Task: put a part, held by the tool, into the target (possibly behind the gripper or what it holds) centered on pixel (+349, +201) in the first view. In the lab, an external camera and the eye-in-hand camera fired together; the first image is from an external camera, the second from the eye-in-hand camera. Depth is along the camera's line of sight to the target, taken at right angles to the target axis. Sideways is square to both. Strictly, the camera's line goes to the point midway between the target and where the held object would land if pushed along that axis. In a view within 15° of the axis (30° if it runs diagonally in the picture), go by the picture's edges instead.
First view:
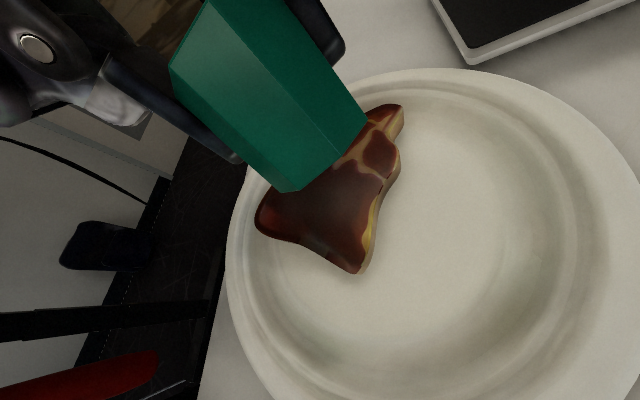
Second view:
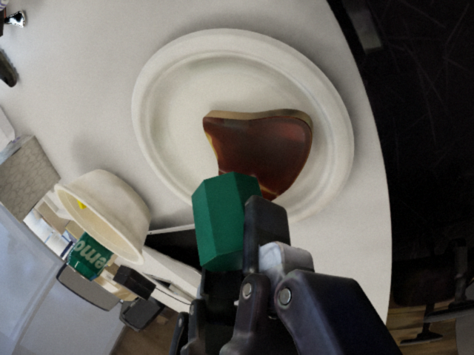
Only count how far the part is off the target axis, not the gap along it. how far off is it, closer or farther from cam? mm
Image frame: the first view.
farther, 9.8 mm

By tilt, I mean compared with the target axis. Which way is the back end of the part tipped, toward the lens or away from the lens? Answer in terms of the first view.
Away from the lens

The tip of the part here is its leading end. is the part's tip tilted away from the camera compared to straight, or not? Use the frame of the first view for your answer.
no

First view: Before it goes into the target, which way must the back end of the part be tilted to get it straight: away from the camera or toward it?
The back end must be tilted 32° toward the camera.

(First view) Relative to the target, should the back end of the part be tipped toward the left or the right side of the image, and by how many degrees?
Toward the right side, 3 degrees
